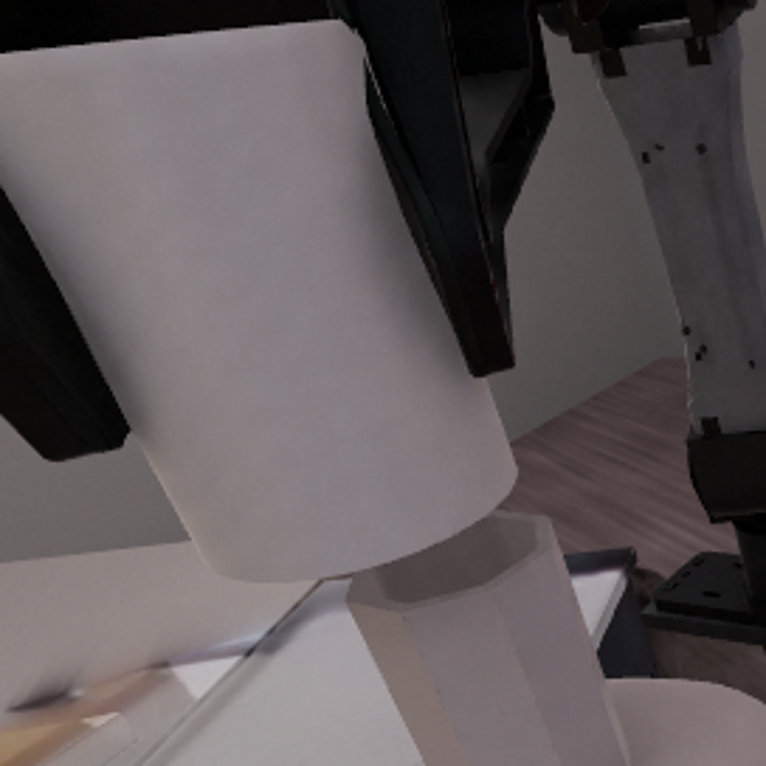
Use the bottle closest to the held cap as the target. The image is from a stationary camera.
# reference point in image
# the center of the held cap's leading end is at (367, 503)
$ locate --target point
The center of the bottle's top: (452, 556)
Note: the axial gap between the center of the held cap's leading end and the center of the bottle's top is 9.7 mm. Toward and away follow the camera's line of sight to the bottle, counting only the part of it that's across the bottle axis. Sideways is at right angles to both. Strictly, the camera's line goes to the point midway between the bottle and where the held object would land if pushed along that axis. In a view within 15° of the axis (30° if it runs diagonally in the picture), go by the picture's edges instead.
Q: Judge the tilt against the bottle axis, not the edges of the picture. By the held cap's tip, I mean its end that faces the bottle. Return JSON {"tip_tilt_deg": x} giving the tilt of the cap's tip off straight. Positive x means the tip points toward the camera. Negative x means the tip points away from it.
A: {"tip_tilt_deg": -3}
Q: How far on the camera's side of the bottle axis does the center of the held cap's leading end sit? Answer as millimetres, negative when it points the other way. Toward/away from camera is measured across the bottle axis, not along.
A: 5.6
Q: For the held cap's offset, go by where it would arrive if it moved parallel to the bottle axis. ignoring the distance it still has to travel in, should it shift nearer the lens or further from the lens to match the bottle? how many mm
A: further from the lens, 5.6 mm
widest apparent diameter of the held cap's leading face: 327 px
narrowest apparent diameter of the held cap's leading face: 111 px
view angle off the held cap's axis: 69 degrees
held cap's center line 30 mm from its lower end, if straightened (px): (202, 135)
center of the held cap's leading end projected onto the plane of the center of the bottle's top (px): (409, 596)
